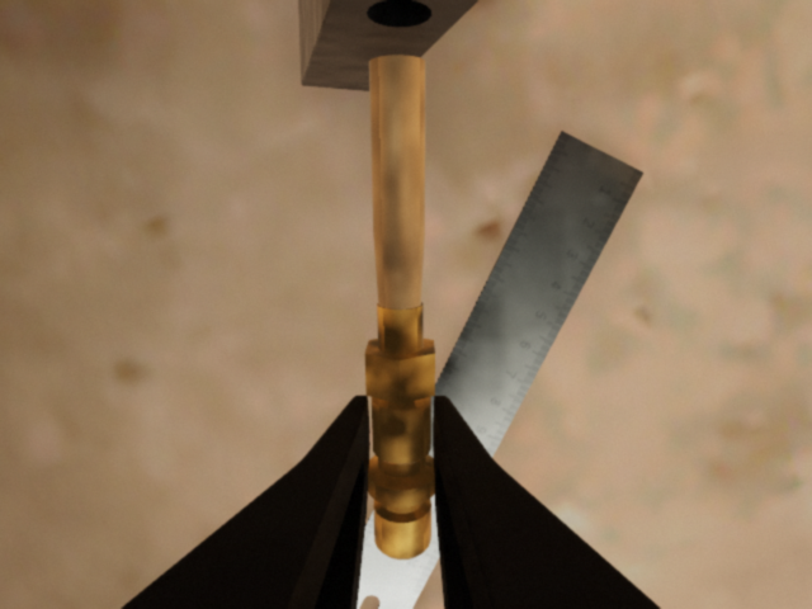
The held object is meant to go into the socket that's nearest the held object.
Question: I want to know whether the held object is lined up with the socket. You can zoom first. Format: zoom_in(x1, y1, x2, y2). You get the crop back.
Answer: zoom_in(230, 0, 560, 330)
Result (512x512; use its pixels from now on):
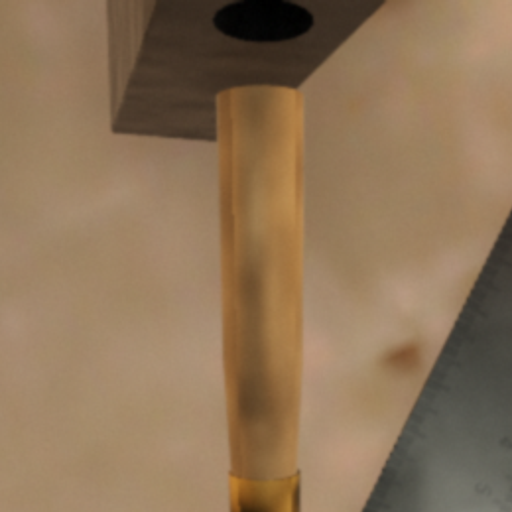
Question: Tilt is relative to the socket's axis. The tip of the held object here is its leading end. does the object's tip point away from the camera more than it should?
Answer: no
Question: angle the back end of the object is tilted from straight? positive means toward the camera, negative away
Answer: -5°
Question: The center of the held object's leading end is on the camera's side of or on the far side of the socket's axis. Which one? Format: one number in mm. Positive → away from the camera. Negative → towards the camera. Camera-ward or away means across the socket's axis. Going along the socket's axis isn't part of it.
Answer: 2.8
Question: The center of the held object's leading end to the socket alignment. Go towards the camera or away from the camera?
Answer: Towards
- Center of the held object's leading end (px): [260, 96]
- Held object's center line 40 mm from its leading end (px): [263, 418]
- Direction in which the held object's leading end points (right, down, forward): [-0.01, -0.97, -0.25]
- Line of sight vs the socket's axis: 69°
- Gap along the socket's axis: 7.3 mm
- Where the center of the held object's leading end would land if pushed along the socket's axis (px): [260, 31]
